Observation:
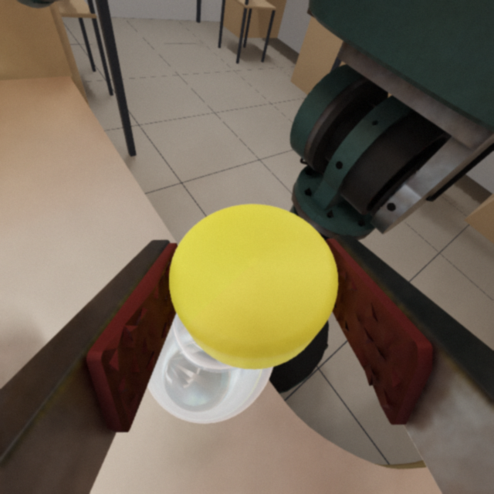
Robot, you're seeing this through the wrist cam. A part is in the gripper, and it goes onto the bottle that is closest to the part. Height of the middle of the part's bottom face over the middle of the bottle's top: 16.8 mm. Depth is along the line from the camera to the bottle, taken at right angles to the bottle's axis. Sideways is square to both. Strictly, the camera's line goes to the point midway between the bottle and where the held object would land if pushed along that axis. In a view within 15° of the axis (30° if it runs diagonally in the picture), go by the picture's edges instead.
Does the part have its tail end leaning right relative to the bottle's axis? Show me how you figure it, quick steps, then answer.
Leading end at [252, 292]
10 mm back along its center line: [252, 276]
If it were straight, that would be at [261, 276]
The difference has a component of 7.5 px left
At about 3.94 px/mm, that's 7.5 / 3.94 = 1.9 mm
Its tail end leans asin(1.9 / 10) = 11° that way, so its leading end points right
=> no
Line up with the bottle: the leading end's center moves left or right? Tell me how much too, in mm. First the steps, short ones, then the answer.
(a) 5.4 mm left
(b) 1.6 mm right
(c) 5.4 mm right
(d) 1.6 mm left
Leading end at [252, 292], bottle at [227, 304]
Gap along the axis ≈ 16.8 mm
Pushed straight on, it lands at [241, 311]
Its miss has a component of 15.6 px right
Scale that way ≈ 2.9 px/mm
Offset = 15.6 / 2.9 = 5.4 mm
=> a
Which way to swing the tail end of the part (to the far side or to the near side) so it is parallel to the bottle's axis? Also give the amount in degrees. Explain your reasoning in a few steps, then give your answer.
Leading end at [252, 292]
10 mm back along its center line: [252, 276]
If it were straight, that would be at [261, 276]
The difference has a component of 3.3 px to the near side
At about 3.41 px/mm, that's 3.3 / 3.41 = 1.0 mm
Its tail end leans asin(1.0 / 10) = 6° that way, so its leading end points to the far side
=> 6° to the far side
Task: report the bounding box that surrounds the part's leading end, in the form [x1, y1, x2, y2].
[182, 235, 323, 370]
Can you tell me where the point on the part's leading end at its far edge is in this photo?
[275, 239]
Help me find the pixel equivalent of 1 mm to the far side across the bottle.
2.8
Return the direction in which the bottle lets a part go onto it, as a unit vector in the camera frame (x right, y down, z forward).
[-0.21, 0.54, 0.81]
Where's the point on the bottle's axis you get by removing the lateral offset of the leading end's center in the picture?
[235, 283]
